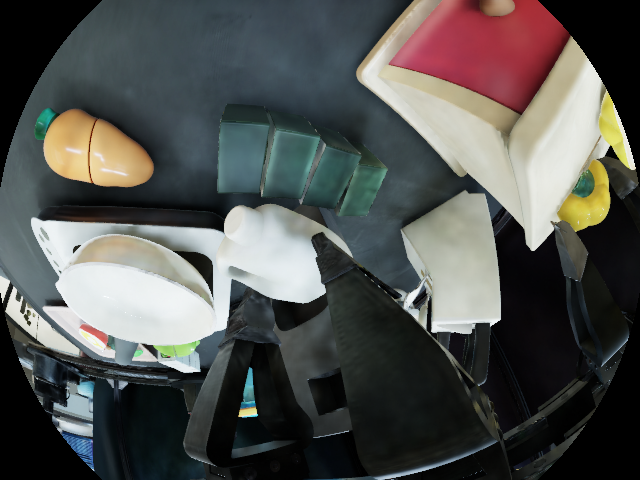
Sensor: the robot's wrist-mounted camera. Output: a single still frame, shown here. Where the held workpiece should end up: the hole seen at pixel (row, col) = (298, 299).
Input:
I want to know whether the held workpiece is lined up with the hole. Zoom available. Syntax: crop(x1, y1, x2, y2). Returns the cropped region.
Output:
crop(110, 170, 410, 470)
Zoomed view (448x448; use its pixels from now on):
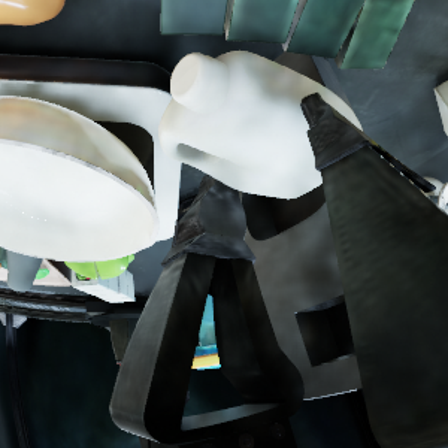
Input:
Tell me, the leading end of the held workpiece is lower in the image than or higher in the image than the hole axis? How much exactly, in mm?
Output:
20.0 mm higher
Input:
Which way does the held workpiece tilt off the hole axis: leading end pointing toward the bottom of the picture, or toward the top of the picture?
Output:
Up
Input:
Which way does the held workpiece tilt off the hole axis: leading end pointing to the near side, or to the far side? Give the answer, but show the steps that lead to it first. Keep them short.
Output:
Leading end at (313, 150)
50 mm back along its center line: (221, 114)
If it were straight, that would be at (214, 91)
The difference has a component of 14.5 px to the near side
At about 1.96 px/mm, that's 14.5 / 1.96 = 7.4 mm
Its tail end leans asin(7.4 / 50) = 9° that way, so its leading end points to the far side
=> Far side
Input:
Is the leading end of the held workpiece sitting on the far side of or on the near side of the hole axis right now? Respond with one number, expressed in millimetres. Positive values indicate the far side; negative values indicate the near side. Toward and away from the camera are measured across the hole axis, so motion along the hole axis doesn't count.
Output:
-7.8
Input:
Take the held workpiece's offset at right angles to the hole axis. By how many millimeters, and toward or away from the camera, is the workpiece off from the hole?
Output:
7.8 mm toward the camera.
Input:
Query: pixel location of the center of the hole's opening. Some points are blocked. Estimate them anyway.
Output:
(283, 192)
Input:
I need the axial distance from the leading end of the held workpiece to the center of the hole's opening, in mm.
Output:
3.4
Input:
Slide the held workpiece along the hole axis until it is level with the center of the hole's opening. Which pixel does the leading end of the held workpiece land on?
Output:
(318, 152)
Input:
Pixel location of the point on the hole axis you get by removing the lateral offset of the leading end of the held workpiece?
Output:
(278, 190)
